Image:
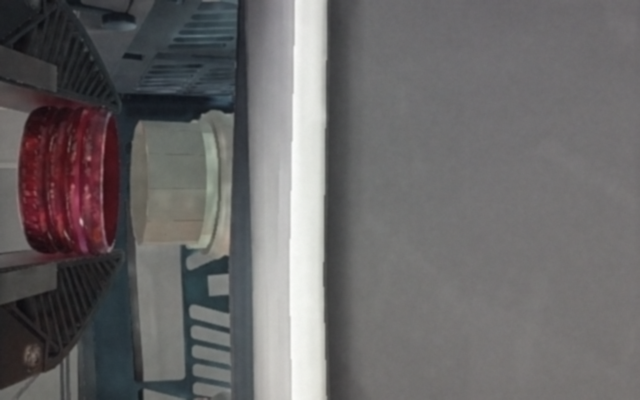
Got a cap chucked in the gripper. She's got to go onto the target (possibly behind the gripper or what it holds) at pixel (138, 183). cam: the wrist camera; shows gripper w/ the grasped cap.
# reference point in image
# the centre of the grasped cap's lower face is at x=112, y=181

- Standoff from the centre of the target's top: 0.007 m
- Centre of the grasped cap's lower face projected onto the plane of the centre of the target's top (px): x=138, y=181
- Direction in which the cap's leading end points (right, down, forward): [0.98, 0.01, 0.19]
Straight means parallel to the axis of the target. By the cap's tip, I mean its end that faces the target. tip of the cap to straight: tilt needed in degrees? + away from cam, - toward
+13°
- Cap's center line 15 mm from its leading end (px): x=51, y=180
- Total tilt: 13 deg
